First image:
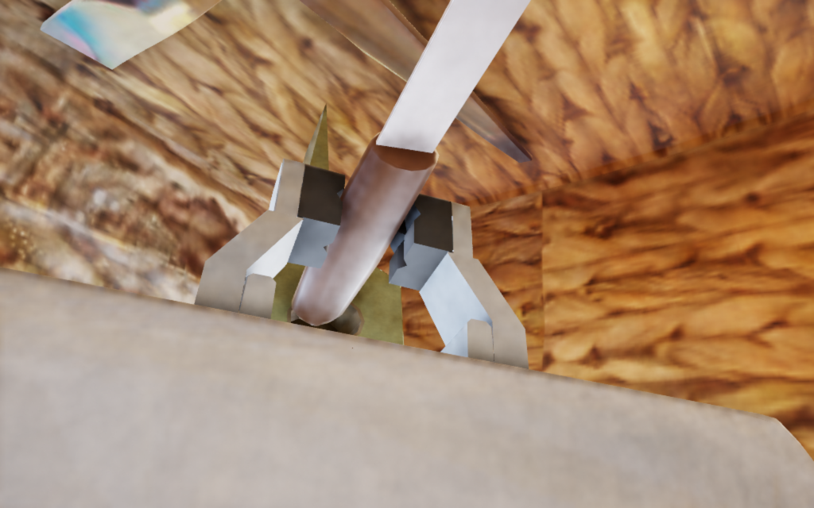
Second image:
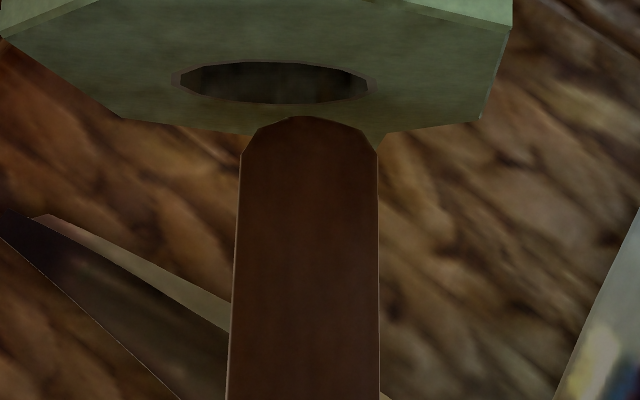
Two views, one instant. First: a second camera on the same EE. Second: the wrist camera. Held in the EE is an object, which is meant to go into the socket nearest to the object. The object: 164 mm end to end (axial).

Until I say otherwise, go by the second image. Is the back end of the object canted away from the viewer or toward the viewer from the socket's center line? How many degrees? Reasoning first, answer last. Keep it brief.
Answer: If it were straight, the object would be seen about 75° from end-on
It's seen about 79° from end-on
Its back end leans 79 - 75 = 4° away from the viewer, so its leading end points toward the viewer
=> 4° away
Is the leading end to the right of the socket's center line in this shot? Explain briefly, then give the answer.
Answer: Leading end at (309, 124), socket at (271, 84)
Gap along the axis ≈ 4.7 mm
Pushed straight in, it lands at (310, 87)
Its miss has a component of 39.3 px to the right
Scale that way ≈ 8.26 px/mm
Offset = 39.3 / 8.26 = 4.8 mm
=> Yes
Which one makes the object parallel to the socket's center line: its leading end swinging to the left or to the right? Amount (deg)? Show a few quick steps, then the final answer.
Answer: Leading end at (309, 124)
20 mm back along its center line: (304, 292)
If it were straight, that would be at (300, 292)
The difference has a component of 4.0 px to the right
At about 8.56 px/mm, that's 4.0 / 8.56 = 0.5 mm
Its back end leans asin(0.5 / 20) = 1° that way, so its leading end points to the left
=> 1° right
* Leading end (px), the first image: (315, 310)
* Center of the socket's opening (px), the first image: (326, 319)
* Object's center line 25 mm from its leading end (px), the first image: (335, 276)
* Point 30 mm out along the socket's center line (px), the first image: (352, 286)
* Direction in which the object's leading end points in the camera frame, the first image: [-0.33, 0.46, 0.82]
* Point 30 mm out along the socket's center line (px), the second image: (256, 337)
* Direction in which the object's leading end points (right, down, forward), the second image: [0.03, -1.00, 0.09]
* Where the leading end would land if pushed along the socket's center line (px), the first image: (312, 315)
